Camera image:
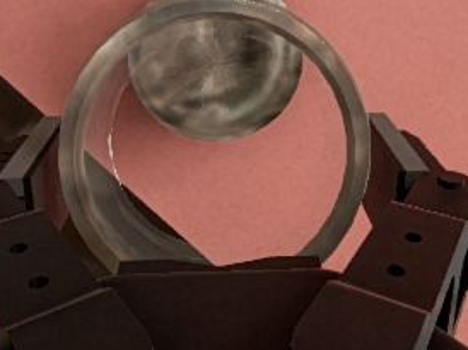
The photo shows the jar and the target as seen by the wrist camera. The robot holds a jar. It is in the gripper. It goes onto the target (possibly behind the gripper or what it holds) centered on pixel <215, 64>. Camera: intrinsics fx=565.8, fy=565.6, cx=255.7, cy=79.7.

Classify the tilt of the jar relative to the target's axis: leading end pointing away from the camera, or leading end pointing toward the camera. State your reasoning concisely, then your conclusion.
If it were straight, the jar would be seen about 24° from end-on
It's seen about 2° from end-on
Its tail end leans 24 - 2 = 22° toward the camera, so its leading end points away from the camera
Answer: away
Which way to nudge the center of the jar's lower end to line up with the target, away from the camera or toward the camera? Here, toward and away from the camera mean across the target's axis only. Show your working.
Leading end at (219, 138), target at (215, 64)
Gap along the axis ≈ 45.8 mm
Pushed straight on, it lands at (220, 92)
Its miss has a component of 28.1 px away from the camera
Scale that way ≈ 2.42 px/mm
Offset = 28.1 / 2.42 = 11.6 mm
Answer: toward
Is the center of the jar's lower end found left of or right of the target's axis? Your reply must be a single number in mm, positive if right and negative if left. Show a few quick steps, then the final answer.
Leading end at (219, 138), target at (215, 64)
Gap along the axis ≈ 45.8 mm
Pushed straight on, it lands at (220, 92)
Its miss has a component of 5.9 px right
Scale that way ≈ 2.55 px/mm
Offset = 5.9 / 2.55 = 2.3 mm
Answer: 2.3
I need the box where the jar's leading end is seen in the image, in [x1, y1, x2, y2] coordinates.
[106, 28, 329, 251]
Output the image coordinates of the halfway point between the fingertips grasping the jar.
(218, 145)
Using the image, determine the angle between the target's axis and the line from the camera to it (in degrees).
16 degrees
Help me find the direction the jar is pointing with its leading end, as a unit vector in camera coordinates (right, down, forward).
[-0.06, 0.06, 1.00]
